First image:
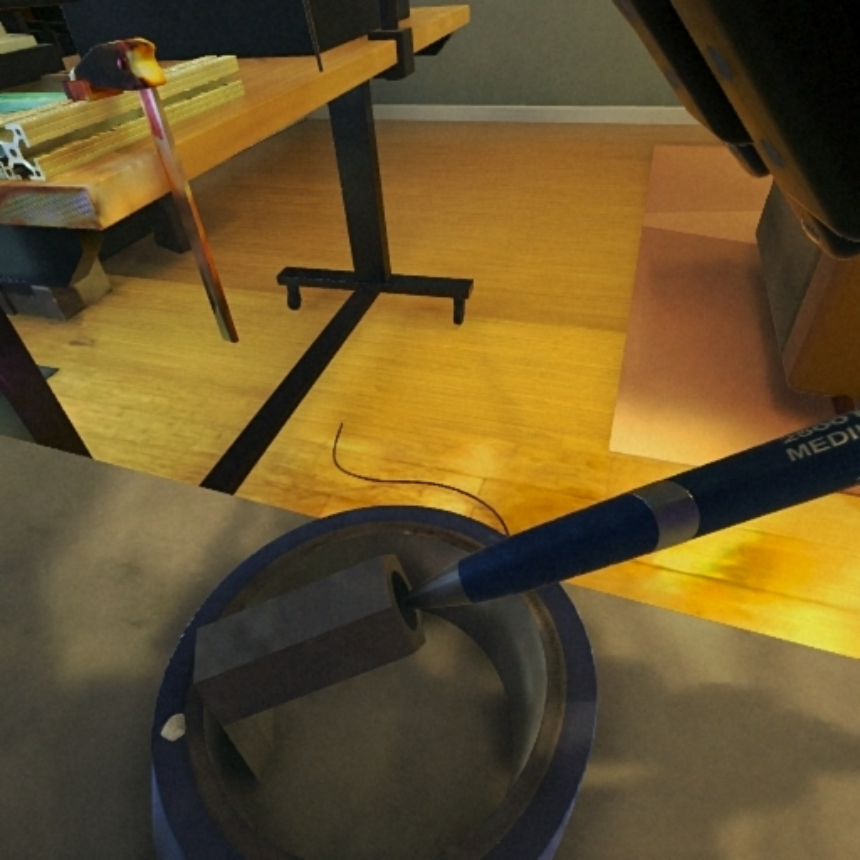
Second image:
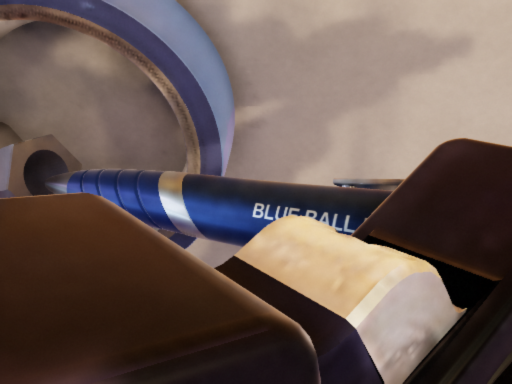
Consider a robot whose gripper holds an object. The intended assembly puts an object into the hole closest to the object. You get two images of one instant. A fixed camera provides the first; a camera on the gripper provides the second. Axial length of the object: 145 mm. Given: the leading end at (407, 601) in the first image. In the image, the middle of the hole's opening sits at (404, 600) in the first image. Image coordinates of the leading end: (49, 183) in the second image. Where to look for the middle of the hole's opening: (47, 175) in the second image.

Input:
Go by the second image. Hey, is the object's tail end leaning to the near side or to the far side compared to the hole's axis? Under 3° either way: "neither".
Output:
near side
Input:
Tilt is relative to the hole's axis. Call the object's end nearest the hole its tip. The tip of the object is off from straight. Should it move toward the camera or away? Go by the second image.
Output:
toward
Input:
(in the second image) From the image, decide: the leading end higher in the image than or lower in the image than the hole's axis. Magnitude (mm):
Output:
1.9 mm lower
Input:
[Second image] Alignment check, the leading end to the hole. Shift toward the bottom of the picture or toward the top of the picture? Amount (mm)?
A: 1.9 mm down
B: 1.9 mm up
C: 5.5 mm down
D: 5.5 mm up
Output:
B
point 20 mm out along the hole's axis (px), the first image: (496, 564)
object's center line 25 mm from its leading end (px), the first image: (521, 562)
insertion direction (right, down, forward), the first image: [-0.92, 0.39, 0.10]
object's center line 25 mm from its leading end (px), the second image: (112, 193)
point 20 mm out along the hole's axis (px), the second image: (97, 161)
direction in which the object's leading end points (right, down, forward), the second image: [-0.78, -0.10, 0.62]
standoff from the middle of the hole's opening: 0.8 mm
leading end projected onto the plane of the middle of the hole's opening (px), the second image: (48, 183)
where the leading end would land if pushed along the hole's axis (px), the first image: (403, 603)
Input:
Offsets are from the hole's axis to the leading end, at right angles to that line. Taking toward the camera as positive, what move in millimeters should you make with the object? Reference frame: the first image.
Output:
-1.9 mm
